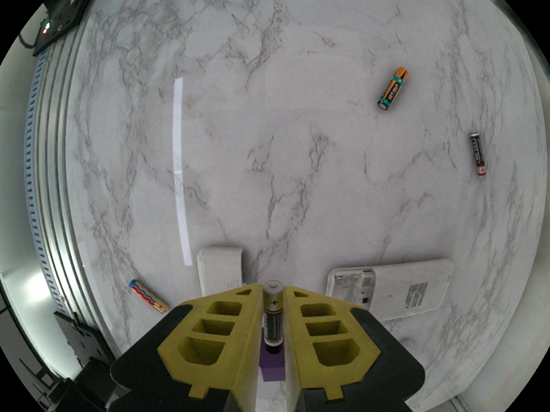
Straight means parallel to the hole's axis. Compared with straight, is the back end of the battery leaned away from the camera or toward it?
Away from the camera
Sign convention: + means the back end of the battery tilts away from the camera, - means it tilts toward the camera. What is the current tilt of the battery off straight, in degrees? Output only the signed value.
+11
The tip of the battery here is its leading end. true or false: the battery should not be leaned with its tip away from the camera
false
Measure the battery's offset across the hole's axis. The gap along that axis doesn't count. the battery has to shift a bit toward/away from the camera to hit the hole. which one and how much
away, 3.4 mm
